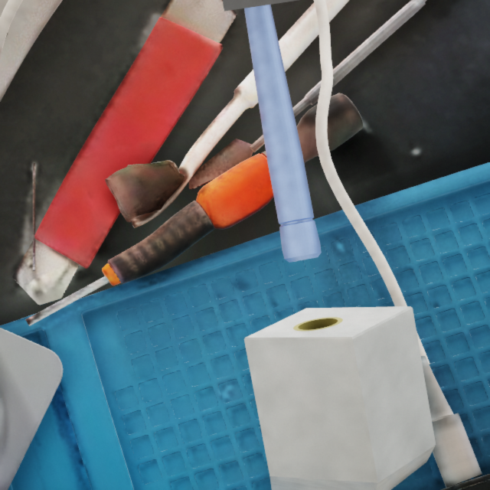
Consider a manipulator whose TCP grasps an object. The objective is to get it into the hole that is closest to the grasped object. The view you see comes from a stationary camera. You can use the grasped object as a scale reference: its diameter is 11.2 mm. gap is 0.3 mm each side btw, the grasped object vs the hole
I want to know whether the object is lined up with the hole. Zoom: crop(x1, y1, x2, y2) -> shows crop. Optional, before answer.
crop(160, 120, 440, 400)
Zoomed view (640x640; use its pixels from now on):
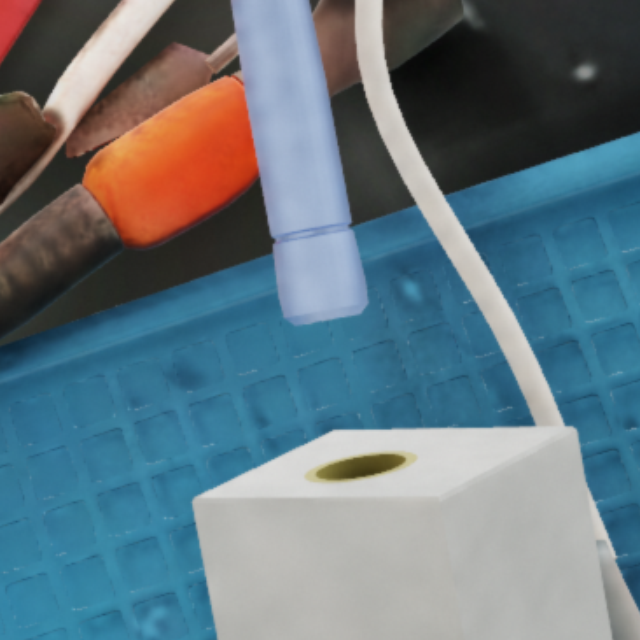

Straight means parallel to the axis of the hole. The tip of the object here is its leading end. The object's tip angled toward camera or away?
toward

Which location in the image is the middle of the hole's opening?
(360, 466)

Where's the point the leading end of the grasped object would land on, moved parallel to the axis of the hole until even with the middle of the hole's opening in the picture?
(355, 473)

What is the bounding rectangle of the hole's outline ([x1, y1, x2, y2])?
[315, 454, 406, 479]

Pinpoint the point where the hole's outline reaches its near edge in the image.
(362, 477)

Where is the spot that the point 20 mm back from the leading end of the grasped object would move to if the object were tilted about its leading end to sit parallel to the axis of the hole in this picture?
(300, 165)

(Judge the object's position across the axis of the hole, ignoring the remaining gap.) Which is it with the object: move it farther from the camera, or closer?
Move it farther from the camera, 3 mm.

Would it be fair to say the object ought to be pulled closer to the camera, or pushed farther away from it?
pushed

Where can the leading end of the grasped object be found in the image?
(327, 320)

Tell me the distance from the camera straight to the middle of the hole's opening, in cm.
48.8 cm

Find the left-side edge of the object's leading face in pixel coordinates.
(285, 327)

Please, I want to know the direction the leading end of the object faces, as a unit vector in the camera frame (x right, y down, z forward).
[0.18, 0.98, -0.02]

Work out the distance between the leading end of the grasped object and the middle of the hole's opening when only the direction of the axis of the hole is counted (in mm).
20
